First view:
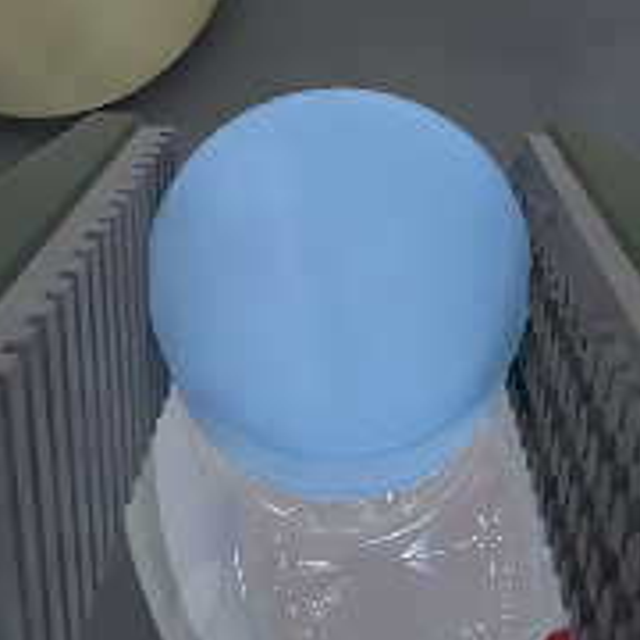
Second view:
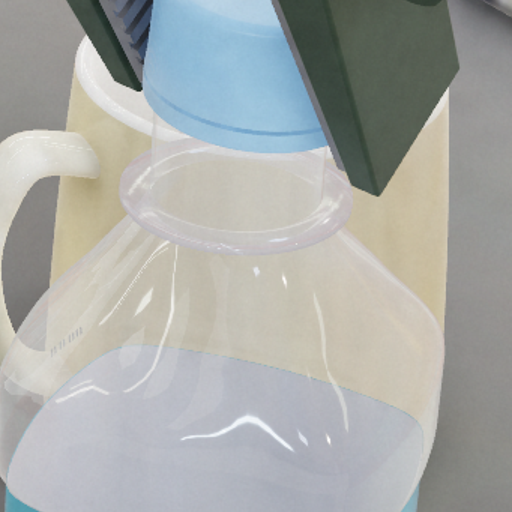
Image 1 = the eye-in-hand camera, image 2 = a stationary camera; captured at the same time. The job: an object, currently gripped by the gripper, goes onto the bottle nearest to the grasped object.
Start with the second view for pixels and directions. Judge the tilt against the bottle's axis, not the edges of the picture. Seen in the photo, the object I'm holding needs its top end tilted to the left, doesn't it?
Yes
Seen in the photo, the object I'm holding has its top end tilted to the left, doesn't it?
No
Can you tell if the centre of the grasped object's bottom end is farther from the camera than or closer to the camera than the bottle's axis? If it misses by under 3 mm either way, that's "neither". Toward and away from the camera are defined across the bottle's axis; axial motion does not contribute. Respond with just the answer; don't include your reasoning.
neither
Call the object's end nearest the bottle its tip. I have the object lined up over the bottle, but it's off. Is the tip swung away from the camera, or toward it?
Away from the camera.
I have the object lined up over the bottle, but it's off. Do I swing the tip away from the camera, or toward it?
Toward the camera.
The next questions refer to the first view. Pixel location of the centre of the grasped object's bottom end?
(338, 335)
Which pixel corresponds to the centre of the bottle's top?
(343, 391)
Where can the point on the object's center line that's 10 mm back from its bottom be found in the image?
(338, 300)
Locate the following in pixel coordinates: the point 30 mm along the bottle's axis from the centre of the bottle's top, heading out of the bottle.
(317, 299)
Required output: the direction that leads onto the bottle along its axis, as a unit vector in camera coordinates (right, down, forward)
[0.10, 0.16, 0.98]
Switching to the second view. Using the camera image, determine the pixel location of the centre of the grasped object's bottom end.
(252, 97)
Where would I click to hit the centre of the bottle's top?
(236, 187)
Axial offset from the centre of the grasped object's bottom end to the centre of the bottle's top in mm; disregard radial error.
13.9 mm
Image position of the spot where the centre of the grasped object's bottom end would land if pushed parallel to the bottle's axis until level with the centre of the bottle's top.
(246, 184)
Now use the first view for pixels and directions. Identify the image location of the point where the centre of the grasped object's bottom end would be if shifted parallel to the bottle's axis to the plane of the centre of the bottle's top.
(348, 374)
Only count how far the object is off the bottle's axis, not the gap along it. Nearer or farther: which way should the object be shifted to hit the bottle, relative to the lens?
Nearer
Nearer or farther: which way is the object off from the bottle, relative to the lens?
Farther
